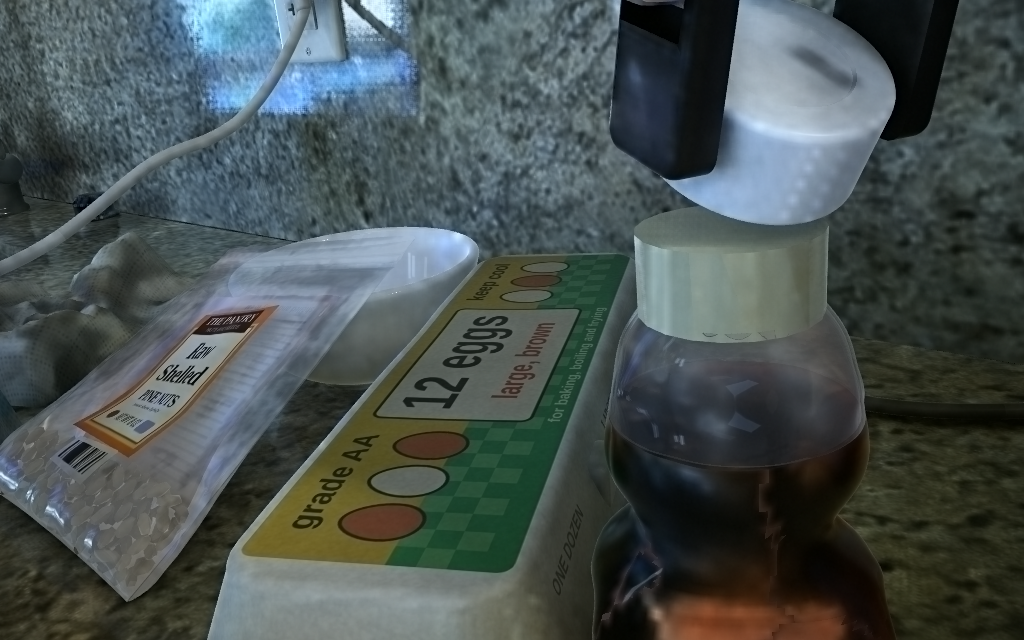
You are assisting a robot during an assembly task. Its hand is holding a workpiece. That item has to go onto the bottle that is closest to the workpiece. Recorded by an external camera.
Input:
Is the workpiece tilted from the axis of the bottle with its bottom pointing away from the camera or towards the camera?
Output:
Away

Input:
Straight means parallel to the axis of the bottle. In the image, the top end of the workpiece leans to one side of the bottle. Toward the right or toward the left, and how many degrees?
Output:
Toward the right, 18.6°

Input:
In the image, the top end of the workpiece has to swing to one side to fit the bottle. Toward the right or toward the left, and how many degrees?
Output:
Toward the left, 18.6°
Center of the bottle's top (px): [728, 226]
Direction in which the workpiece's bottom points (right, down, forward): [-0.13, 0.61, 0.78]
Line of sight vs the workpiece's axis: 53.1°
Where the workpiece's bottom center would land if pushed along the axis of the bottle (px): [746, 222]
